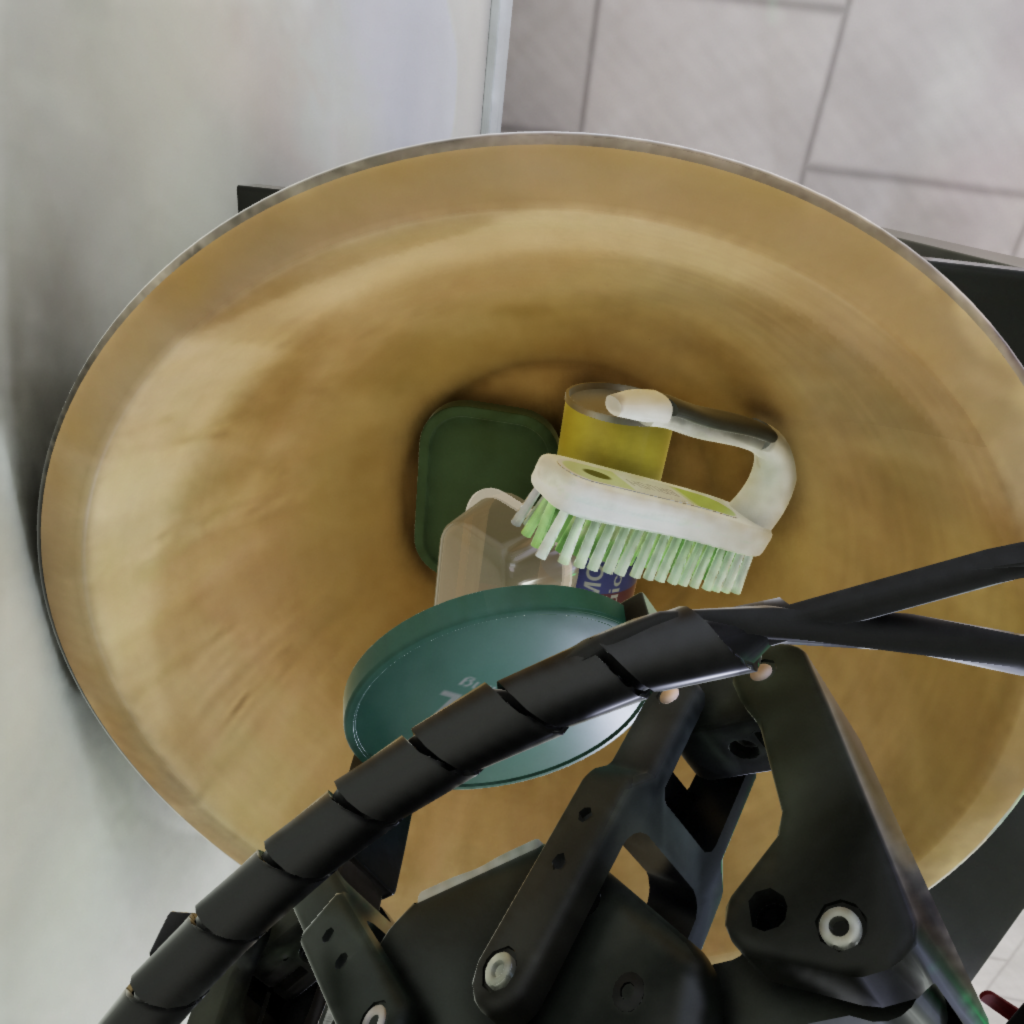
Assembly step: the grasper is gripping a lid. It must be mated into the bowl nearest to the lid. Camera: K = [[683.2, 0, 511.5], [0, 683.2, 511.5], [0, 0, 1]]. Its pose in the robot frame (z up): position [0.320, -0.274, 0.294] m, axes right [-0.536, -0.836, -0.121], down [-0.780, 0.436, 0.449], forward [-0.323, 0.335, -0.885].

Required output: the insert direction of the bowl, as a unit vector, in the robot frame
[0.00, 0.00, -1.00]
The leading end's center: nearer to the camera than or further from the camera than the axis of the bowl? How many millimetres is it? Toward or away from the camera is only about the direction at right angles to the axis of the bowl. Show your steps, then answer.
Leading end at x=502, y=688, bowl at x=521, y=694
Gap along the axis ≈ 19.8 mm
Pushed straight in, it lands at x=510, y=645
Its miss has a component of 46.3 px nearer to the camera
Scale that way ≈ 2.49 px/mm
Offset = 46.3 / 2.49 = 18.6 mm
Final answer: Nearer, 18.6 mm
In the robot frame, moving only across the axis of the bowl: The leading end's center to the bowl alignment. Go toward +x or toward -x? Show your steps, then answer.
Move to the right ≈ 6.1 mm, along [-0.65, -0.76, 0.00]
Move further from the camera ≈ 18.6 mm, along [-0.76, 0.65, 0.00]
x: 6.1 × -0.65 + 18.6 × -0.76 = -18.1 mm
Final answer: -x
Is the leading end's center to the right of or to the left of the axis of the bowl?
Left
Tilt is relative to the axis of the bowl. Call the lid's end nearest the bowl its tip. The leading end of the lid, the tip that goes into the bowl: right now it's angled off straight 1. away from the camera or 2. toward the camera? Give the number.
2
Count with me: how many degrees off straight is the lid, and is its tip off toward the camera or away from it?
14 degrees, toward the camera.
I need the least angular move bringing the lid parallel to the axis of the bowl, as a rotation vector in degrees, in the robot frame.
[-7, 23, 0]
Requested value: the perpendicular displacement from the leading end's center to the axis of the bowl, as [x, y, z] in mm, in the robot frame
[-18.1, 7.4, 0.0]
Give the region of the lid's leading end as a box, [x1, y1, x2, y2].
[343, 583, 650, 768]
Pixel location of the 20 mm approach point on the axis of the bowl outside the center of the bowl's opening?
x=514, y=741
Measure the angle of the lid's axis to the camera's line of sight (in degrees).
58 deg
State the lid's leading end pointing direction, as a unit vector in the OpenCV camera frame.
[-0.19, -0.67, 0.72]
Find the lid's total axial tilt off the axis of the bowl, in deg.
24 deg
